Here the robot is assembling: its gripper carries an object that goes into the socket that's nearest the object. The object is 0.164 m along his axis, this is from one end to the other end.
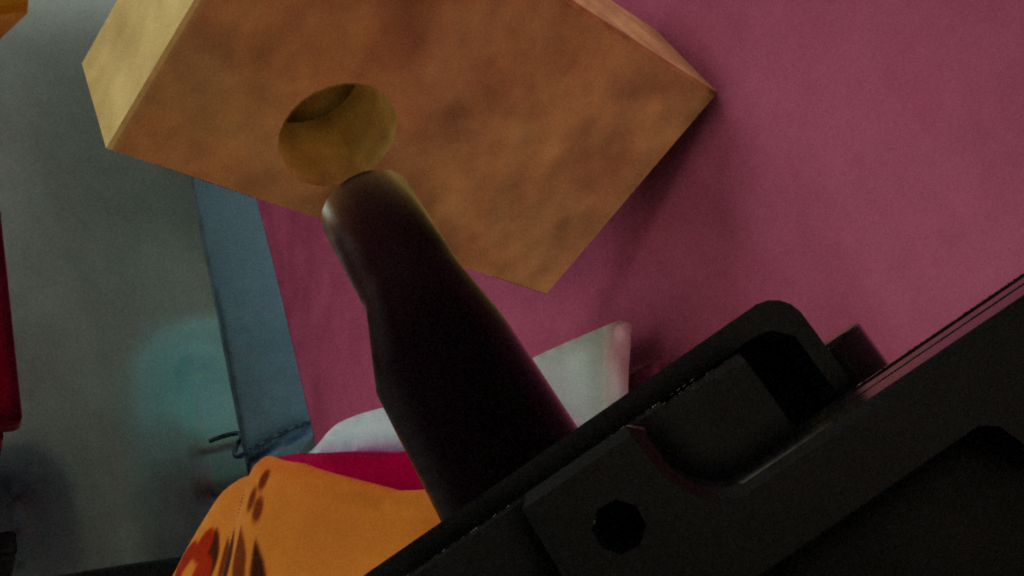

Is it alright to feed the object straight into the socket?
Yes. It's lined up and straight, so push it straight in.
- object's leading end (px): (365, 205)
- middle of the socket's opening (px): (338, 136)
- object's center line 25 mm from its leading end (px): (415, 299)
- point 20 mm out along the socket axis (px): (371, 198)
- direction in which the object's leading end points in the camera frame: [-0.42, -0.68, 0.60]
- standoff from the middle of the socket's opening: 0.0202 m
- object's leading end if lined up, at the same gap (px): (372, 199)
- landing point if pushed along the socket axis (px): (332, 142)
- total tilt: 2°
